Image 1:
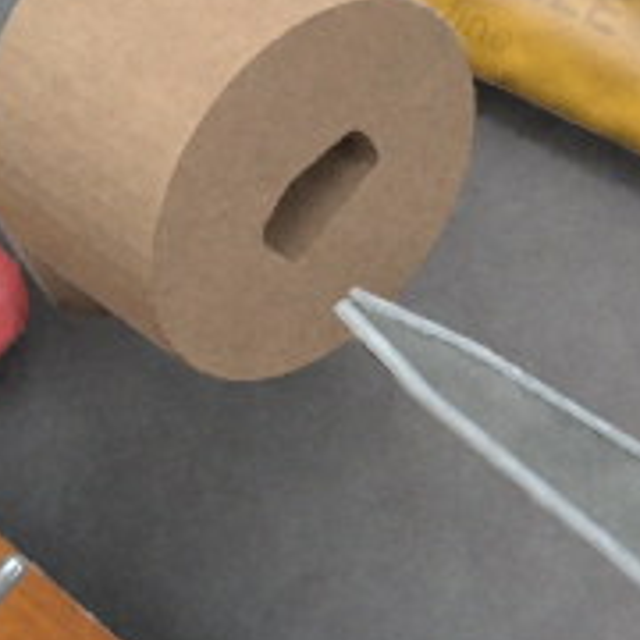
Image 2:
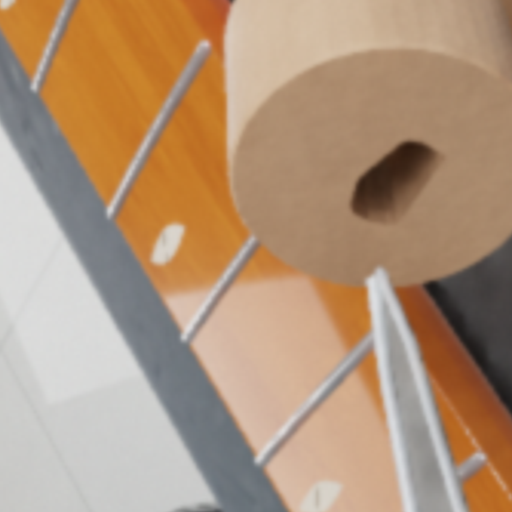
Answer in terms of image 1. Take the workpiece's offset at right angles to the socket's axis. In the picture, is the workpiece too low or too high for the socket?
It's too low in the picture.
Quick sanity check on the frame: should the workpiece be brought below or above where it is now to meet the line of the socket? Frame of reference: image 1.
Above
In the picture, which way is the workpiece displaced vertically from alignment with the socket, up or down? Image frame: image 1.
Down
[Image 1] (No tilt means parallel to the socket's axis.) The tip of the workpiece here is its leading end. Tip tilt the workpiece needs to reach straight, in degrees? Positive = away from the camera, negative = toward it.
+5°
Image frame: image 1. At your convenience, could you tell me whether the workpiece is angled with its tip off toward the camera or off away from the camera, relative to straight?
Toward
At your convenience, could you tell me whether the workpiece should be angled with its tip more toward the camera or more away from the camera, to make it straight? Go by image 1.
Away
